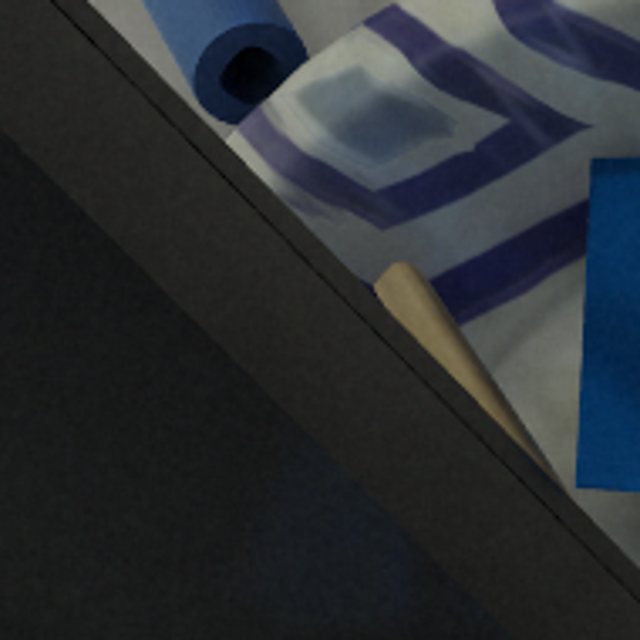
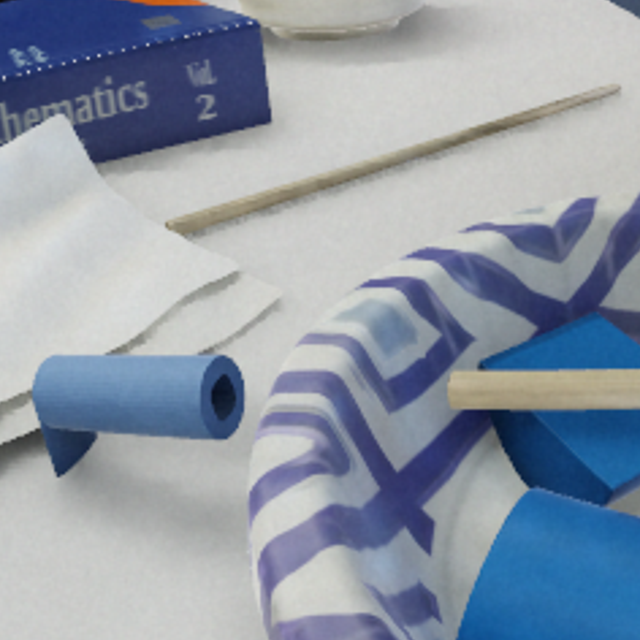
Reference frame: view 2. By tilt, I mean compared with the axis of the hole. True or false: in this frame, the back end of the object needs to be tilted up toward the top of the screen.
True
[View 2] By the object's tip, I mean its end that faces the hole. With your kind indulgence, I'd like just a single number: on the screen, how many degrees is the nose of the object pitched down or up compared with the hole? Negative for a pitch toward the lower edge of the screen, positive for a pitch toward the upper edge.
+2.4°
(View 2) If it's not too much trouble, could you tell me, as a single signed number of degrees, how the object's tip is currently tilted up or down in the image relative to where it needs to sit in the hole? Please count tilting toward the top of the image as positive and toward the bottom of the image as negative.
+2.4°
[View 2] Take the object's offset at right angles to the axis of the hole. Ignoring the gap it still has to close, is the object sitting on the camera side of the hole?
No
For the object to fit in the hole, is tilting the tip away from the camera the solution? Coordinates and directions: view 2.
Yes
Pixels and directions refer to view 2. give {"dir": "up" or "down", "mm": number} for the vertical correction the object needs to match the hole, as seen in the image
{"dir": "down", "mm": 1.2}
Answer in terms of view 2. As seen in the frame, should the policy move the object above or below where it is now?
Below
